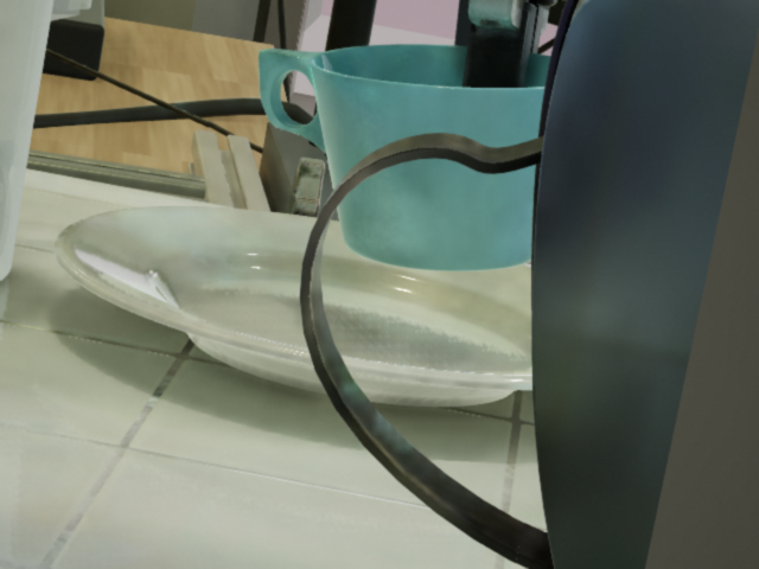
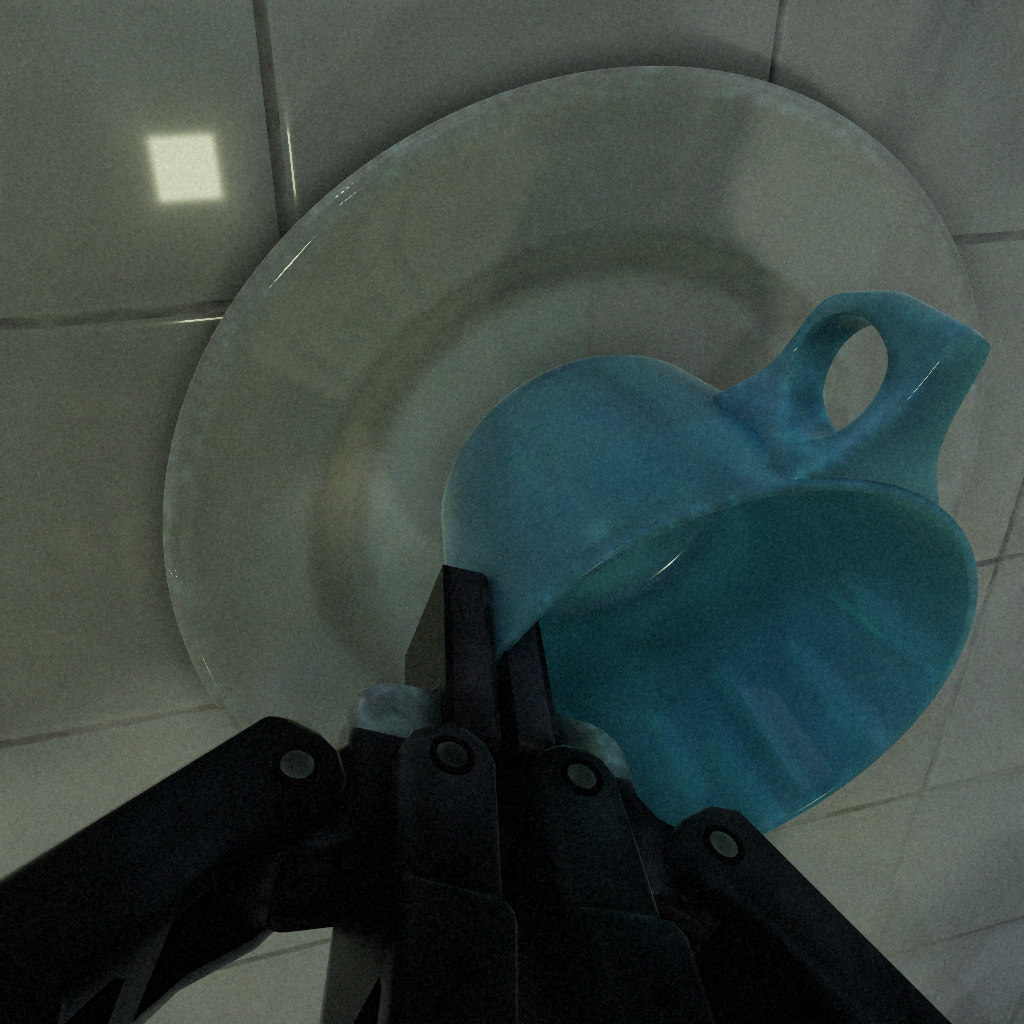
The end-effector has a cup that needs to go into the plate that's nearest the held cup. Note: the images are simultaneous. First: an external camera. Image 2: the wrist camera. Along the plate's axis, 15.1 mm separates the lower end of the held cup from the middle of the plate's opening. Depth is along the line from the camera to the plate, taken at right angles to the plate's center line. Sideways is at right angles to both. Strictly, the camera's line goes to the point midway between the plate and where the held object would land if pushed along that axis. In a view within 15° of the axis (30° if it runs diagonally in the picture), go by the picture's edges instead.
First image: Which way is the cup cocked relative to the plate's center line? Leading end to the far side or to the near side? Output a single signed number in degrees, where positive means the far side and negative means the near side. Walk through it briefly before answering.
If it were straight, the cup would be seen about 78° from end-on
It's seen about 77° from end-on
Its rear end leans 78 - 77 = 1° to the near side, so its leading end points to the far side
Answer: 1

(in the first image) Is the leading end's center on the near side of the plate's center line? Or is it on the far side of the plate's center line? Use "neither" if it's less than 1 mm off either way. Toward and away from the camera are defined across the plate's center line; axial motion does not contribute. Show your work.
The first image: leading end at (442, 250), plate at (368, 288)
The second image: leading end at (589, 487), plate at (613, 528)
Let g be the gap along the axis, d the offset away from the first image's camera, and s the offset to the right in the first image
s ≈ 22.6 mm
In the first image it looks 17.4 mm out along the axis: 0.98 g + 0.22 d = 17.4
In the second image it looks 0.9 mm across the axis (right is positive): -0.86 d + 0.51 s = 0.9
Solving: g = 15.0 mm, d = 12.4 mm
Answer: far side

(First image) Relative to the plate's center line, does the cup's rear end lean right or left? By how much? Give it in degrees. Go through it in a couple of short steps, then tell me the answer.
Leading end at (442, 250)
50 mm back along its center line: (451, 108)
If it were straight, that would be at (468, 109)
The difference has a component of 16.6 px left
At about 2.93 px/mm, that's 16.6 / 2.93 = 5.7 mm
Its rear end leans asin(5.7 / 50) = 7° that way, so its leading end points right
Answer: left, 7 degrees

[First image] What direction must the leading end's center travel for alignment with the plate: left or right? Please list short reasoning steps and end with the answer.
Leading end at (442, 250), plate at (368, 288)
Gap along the axis ≈ 15.1 mm
Pushed straight in, it lands at (434, 292)
Its miss has a component of 65.6 px right
Scale that way ≈ 2.9 px/mm
Offset = 65.6 / 2.9 = 22.6 mm
Answer: left
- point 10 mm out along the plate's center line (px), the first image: (373, 260)
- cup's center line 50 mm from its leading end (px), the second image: (690, 645)
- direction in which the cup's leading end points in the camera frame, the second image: [-0.31, -0.59, 0.75]
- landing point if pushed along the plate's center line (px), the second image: (566, 456)
